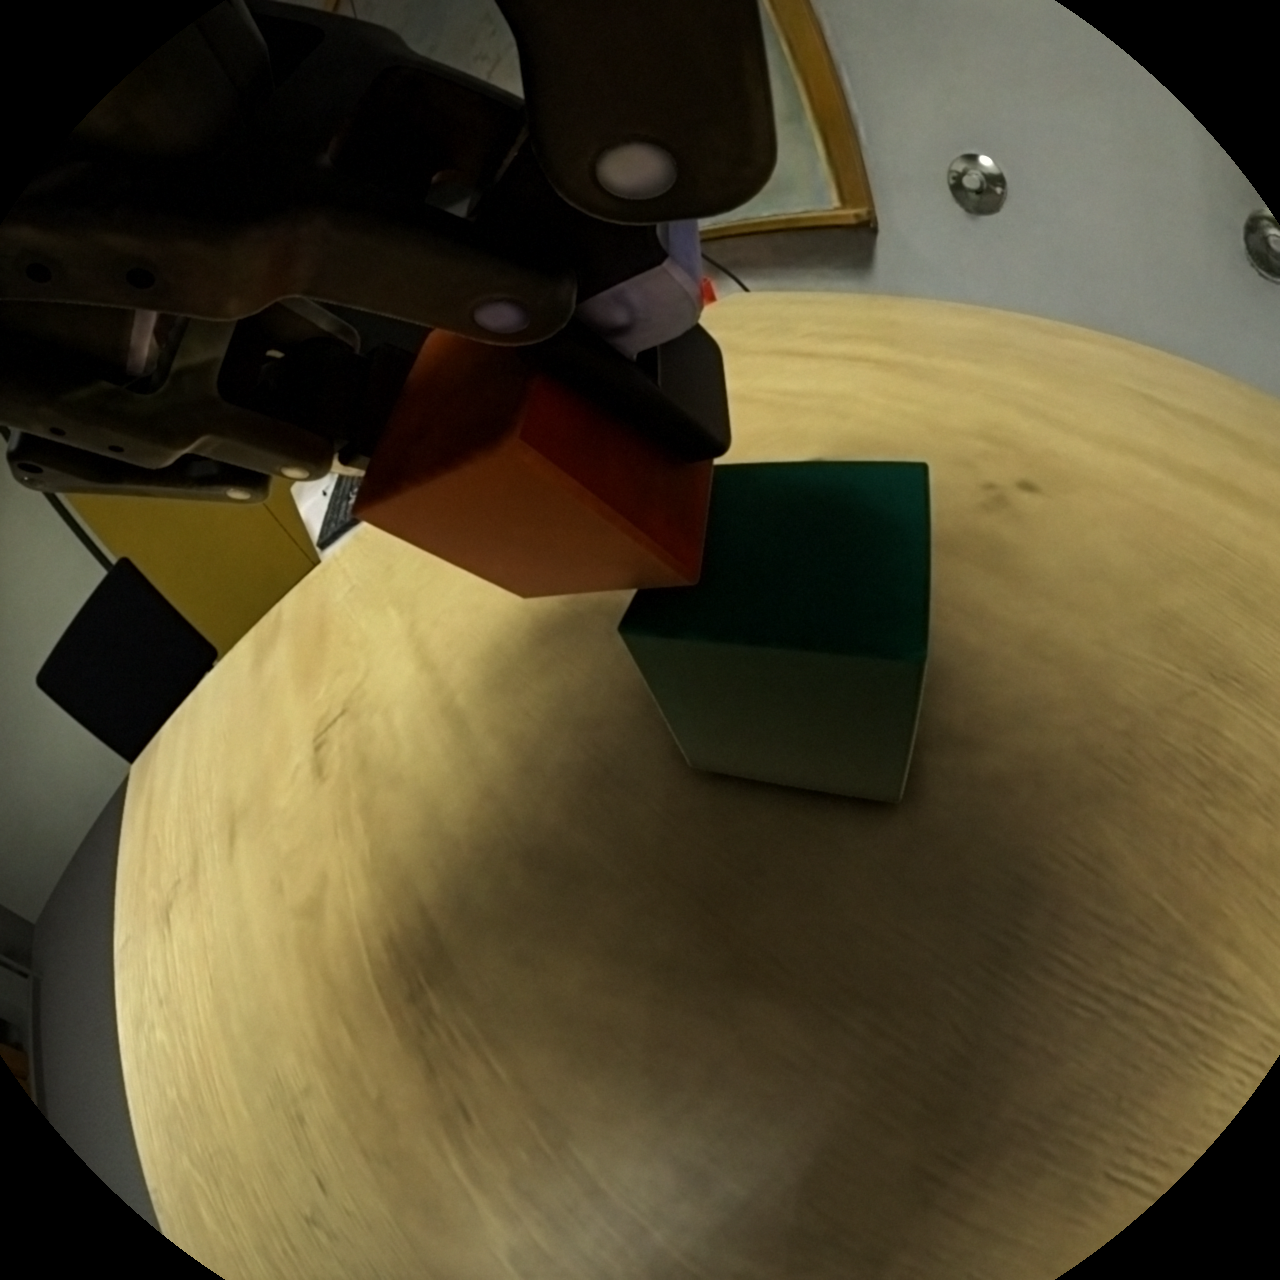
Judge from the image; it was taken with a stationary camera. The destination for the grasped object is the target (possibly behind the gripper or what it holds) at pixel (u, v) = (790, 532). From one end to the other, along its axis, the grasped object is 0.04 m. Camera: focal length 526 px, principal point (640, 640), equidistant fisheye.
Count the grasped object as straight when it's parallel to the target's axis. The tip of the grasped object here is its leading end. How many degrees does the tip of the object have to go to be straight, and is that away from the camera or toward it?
18°, toward the camera

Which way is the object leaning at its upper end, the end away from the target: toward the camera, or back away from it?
Toward the camera

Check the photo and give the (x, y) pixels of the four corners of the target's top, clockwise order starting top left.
(702, 462), (928, 458), (929, 659), (611, 629)

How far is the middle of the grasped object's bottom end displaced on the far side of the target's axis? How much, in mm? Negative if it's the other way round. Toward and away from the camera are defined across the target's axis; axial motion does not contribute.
+11.8

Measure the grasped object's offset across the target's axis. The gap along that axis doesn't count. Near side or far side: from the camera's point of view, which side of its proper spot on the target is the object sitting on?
Far side

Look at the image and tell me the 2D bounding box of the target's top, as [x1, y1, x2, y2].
[611, 458, 929, 659]

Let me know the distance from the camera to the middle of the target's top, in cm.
9.4 cm

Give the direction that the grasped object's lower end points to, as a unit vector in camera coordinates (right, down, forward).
[0.55, 0.28, 0.78]

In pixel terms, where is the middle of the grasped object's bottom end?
(619, 496)

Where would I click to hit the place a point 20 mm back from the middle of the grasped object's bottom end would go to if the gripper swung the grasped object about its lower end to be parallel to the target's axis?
(577, 402)

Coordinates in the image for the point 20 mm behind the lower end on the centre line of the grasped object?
(546, 438)

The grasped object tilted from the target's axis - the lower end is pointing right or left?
right

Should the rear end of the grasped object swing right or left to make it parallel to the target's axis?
right

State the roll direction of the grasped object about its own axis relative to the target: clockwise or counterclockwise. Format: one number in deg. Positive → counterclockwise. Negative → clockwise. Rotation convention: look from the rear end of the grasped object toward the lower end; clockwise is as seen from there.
+2

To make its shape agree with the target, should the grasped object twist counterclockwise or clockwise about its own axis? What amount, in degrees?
2° clockwise

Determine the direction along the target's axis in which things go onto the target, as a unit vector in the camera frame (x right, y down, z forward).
[0.33, 0.64, 0.69]

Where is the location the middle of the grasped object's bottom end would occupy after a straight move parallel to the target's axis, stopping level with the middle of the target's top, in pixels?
(639, 540)
